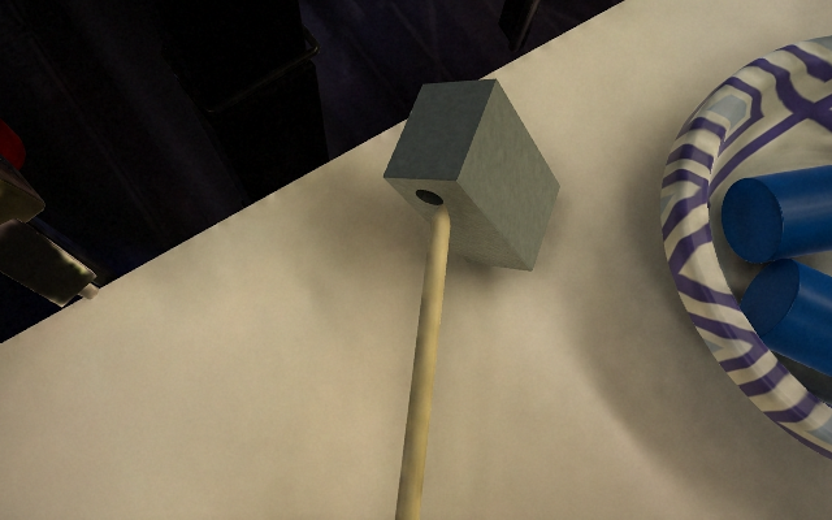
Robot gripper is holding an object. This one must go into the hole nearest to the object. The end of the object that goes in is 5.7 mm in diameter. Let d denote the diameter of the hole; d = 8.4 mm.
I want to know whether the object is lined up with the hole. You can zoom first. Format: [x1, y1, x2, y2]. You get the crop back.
[390, 190, 530, 330]
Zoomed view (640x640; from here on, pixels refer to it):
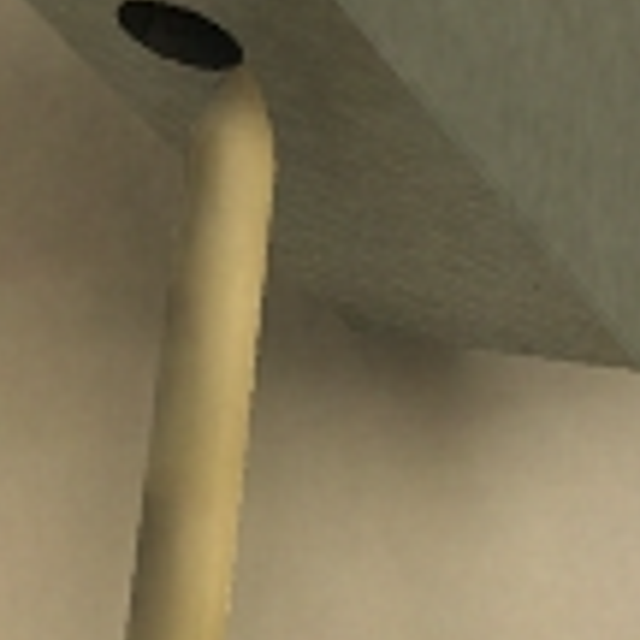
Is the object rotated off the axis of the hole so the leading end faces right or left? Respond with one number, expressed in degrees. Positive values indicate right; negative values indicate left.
-14
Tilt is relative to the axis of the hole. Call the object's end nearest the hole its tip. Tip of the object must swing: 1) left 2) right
2
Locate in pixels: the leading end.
(239, 74)
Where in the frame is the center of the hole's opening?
(179, 35)
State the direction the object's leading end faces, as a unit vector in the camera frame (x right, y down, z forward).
[0.12, -0.94, 0.32]
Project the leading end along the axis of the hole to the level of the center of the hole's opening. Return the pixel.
(249, 48)
